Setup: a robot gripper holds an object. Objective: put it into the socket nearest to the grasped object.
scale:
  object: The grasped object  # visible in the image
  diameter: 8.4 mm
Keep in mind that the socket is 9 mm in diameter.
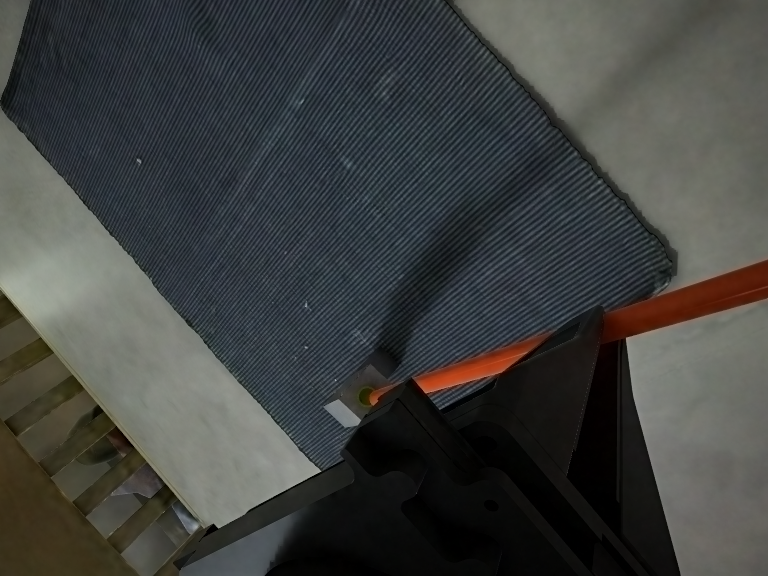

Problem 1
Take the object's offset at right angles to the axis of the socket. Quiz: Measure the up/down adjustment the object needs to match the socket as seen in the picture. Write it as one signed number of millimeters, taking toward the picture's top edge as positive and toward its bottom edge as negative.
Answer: +1.2 mm

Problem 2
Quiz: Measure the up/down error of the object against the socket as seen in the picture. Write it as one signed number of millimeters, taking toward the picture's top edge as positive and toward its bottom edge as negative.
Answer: -1.2 mm

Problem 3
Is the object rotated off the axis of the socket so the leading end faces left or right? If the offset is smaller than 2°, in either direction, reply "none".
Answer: left

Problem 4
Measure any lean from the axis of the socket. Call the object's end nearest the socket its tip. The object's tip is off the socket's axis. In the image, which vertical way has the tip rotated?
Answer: Down

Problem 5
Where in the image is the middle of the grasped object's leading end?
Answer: (376, 398)

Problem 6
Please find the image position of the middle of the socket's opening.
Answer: (367, 396)

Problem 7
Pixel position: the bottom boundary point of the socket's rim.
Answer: (367, 405)

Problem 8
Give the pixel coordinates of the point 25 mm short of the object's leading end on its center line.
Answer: (398, 391)

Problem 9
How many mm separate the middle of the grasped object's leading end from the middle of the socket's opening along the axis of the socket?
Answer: Hard to tell from nearly end-on: about 0 to 15 mm. A look from the side would help.

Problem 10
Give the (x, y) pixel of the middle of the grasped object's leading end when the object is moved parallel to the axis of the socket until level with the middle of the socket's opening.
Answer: (374, 399)

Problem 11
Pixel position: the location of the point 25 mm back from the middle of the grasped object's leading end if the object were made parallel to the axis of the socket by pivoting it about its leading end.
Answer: (387, 394)
